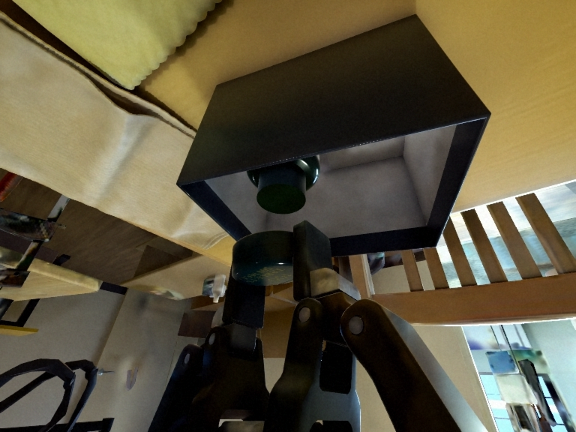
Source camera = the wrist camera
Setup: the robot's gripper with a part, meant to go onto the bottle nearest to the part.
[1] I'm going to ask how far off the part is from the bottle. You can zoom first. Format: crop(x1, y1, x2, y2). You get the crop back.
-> crop(180, 160, 330, 310)
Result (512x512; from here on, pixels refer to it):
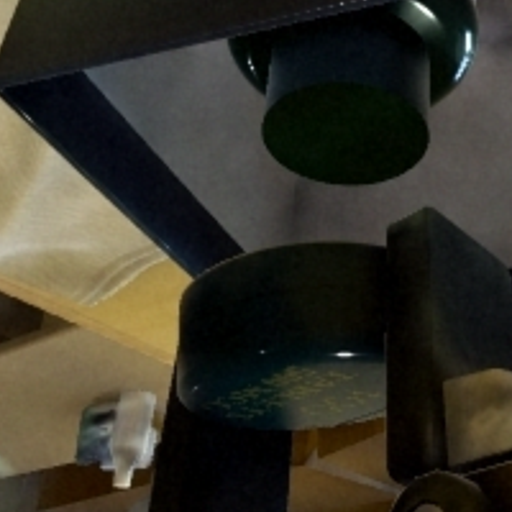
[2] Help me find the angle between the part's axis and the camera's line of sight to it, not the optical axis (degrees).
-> 68
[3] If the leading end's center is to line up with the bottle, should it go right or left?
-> right
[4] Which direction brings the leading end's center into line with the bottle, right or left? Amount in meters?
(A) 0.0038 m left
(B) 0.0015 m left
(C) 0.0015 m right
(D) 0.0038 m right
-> D
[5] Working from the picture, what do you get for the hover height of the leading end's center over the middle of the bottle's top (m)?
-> 0.0351
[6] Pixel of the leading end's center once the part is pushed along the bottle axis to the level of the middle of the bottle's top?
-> (325, 118)
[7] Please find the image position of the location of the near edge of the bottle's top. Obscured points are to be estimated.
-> (350, 81)
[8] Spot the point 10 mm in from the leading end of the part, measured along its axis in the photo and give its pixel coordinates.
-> (315, 359)
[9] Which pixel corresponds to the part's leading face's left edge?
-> (180, 306)
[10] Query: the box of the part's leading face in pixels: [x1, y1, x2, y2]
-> [179, 238, 437, 341]
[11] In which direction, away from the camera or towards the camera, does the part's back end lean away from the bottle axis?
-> away
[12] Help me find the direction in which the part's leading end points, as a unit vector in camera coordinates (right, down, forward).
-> [-0.11, -0.86, 0.49]
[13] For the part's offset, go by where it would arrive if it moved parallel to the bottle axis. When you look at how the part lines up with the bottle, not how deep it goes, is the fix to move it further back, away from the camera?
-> Yes
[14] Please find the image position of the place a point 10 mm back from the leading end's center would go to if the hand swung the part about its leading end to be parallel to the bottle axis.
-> (305, 358)
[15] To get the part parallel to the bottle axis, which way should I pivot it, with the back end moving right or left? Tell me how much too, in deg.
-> 9° left
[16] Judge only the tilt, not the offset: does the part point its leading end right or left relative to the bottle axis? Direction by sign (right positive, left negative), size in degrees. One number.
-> -9
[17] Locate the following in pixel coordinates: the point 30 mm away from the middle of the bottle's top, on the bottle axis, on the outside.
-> (335, 284)
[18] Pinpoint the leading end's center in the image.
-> (310, 296)
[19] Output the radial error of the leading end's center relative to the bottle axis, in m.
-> 0.0065
